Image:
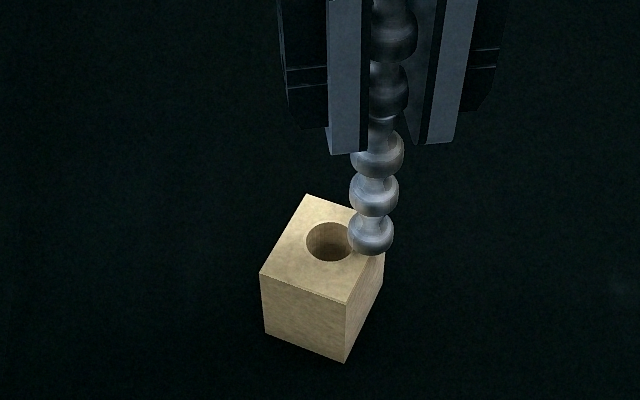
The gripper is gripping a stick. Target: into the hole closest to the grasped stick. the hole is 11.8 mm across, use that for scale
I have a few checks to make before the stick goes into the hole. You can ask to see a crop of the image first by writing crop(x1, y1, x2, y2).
crop(240, 100, 440, 300)
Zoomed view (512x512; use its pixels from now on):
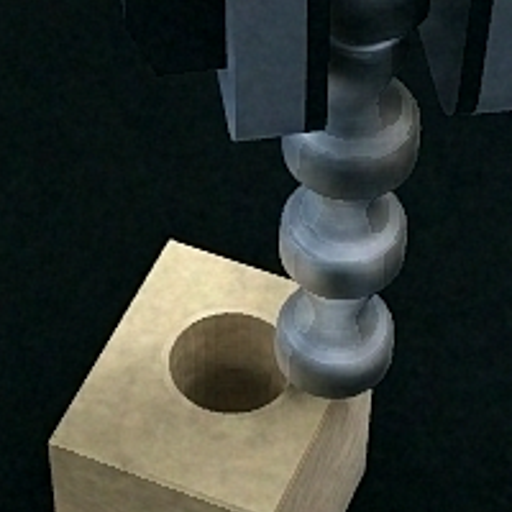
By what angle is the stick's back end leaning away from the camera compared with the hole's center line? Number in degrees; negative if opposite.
-4
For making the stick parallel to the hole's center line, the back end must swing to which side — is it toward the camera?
no
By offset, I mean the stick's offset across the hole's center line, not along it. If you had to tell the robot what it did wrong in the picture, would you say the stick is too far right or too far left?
I'd say it's too far right.
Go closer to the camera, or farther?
Closer.
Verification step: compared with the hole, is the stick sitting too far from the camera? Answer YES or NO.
YES
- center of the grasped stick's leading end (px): (333,351)
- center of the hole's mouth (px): (231,362)
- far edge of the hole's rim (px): (234,312)
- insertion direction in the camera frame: [0.01, 0.64, 0.77]
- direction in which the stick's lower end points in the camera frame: [0.00, 0.58, 0.81]
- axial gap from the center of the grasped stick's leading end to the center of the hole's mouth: 0 mm
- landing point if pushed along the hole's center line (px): (332,354)
